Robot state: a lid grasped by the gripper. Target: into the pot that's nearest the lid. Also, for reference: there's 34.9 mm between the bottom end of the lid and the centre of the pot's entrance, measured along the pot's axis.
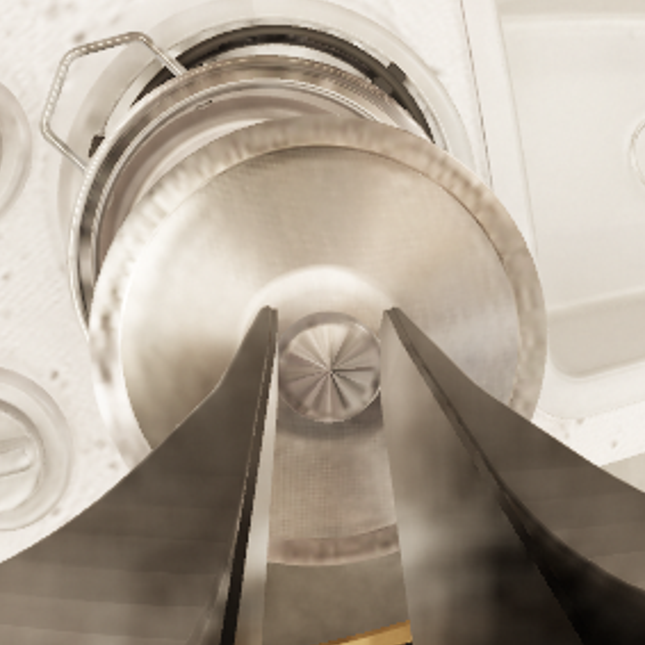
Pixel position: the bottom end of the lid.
[322, 352]

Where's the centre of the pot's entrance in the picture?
[274, 257]

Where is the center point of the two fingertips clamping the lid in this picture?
[326, 321]

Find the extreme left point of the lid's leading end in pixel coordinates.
[89, 349]

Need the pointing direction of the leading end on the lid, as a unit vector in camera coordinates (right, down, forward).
[-0.08, -0.06, 0.99]

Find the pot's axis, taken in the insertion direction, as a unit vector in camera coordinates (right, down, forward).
[-0.21, 0.00, 0.98]

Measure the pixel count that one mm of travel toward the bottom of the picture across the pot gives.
4.1

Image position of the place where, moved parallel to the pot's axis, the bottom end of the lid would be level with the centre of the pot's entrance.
[294, 335]

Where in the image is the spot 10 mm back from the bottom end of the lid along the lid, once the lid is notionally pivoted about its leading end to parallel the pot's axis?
[333, 358]

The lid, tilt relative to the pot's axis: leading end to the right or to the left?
right

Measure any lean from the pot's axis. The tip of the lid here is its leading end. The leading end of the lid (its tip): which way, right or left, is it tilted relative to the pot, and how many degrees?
Right, 7°

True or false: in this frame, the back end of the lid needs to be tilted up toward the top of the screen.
True

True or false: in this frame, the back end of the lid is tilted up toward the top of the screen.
False

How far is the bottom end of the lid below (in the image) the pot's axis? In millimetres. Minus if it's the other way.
19.2

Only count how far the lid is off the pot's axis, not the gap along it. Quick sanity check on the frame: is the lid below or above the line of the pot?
Below
